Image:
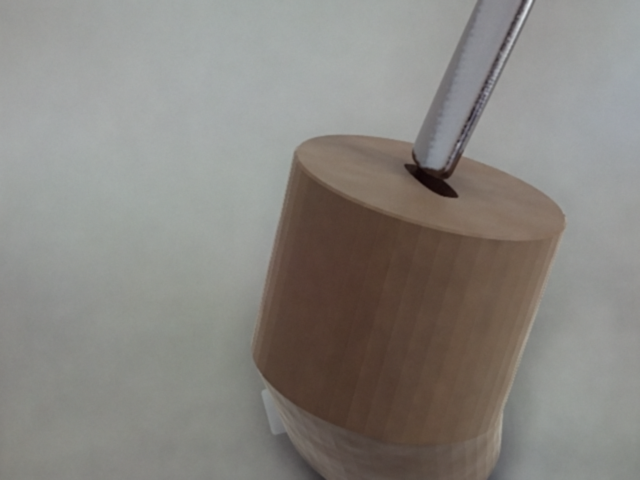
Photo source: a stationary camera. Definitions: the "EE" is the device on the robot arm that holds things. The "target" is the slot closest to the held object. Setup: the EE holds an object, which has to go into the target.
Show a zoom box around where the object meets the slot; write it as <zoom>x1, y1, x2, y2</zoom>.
<zoom>250, 0, 580, 330</zoom>
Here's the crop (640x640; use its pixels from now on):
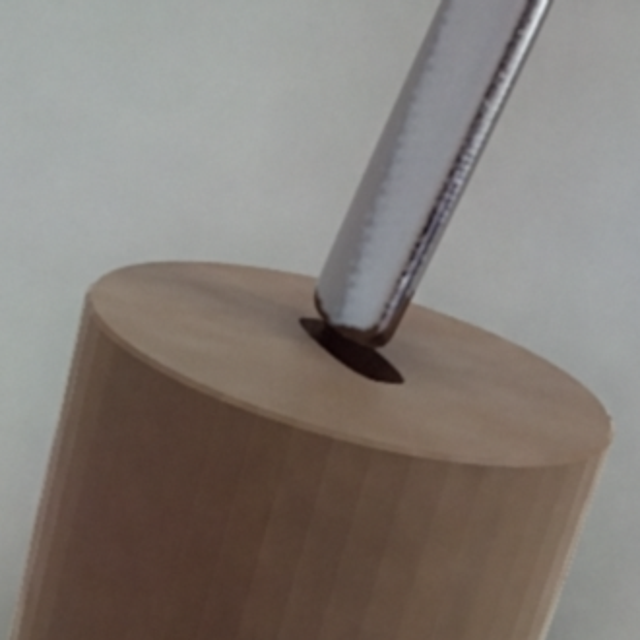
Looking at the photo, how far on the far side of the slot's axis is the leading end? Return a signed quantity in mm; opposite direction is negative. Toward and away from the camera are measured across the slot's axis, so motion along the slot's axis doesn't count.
2.8
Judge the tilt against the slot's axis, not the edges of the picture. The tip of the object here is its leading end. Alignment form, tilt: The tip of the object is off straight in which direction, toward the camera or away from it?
The tip is off straight by 5° toward the camera.
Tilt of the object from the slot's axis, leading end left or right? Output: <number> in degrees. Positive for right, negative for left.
-9
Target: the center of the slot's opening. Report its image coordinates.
x=349, y=349
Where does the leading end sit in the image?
x=344, y=328
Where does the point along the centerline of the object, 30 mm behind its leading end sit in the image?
x=450, y=97
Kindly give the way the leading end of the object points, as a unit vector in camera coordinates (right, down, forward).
[-0.38, 0.88, 0.29]
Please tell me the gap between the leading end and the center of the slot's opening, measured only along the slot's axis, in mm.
1.5 mm
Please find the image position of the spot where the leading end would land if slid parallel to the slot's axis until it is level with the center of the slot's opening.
x=341, y=340
